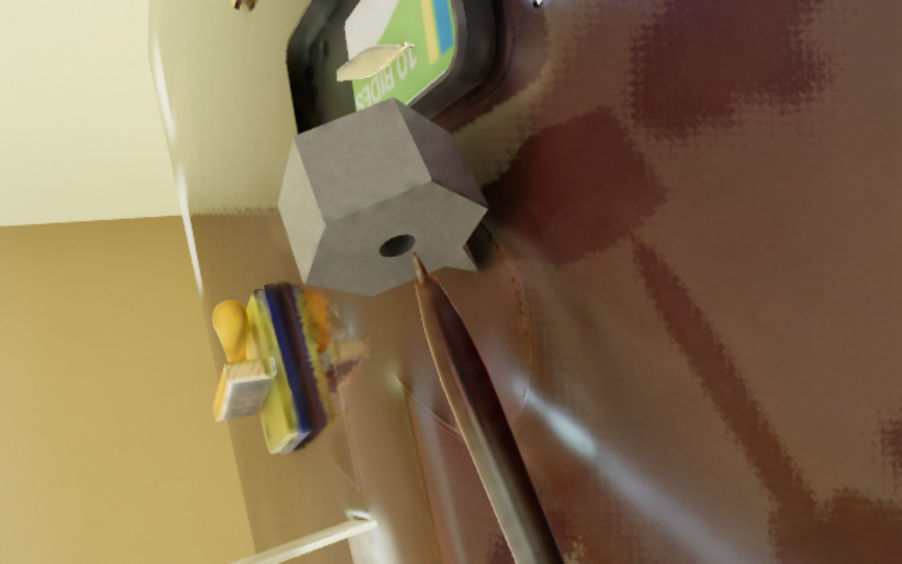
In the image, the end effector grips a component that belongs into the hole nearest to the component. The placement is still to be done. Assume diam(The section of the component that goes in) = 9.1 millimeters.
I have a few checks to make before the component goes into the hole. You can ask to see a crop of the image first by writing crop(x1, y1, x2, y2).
crop(280, 160, 500, 380)
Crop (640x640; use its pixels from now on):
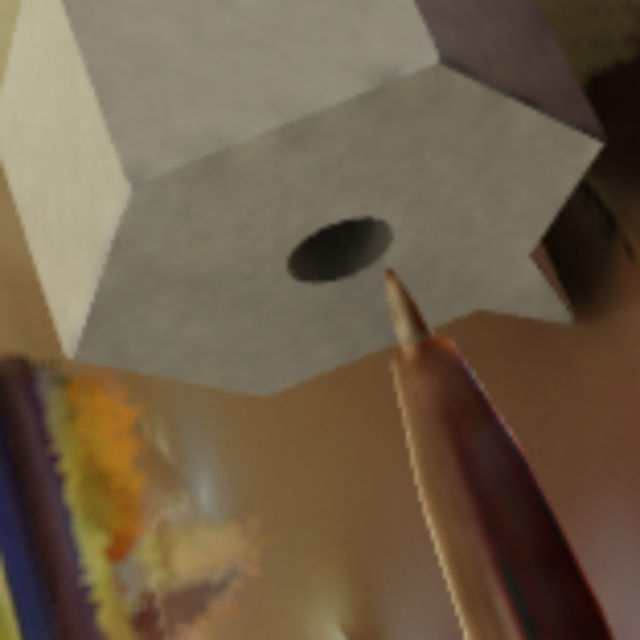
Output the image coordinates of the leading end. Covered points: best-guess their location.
x=388, y=271
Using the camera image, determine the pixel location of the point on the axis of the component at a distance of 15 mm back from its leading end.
x=450, y=422
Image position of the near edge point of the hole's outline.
x=329, y=225
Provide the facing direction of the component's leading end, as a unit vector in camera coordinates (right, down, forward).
[-0.36, -0.84, 0.40]
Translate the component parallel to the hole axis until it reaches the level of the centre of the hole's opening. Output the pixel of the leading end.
x=356, y=196
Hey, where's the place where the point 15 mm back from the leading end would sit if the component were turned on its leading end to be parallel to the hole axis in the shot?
x=452, y=421
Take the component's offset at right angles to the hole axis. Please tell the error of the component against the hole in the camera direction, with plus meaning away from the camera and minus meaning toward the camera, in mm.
-7.9 mm
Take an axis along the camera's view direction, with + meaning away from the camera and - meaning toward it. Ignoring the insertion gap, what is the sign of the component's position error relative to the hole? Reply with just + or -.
-
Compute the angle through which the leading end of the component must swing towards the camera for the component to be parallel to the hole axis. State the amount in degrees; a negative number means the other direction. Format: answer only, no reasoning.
-0.2
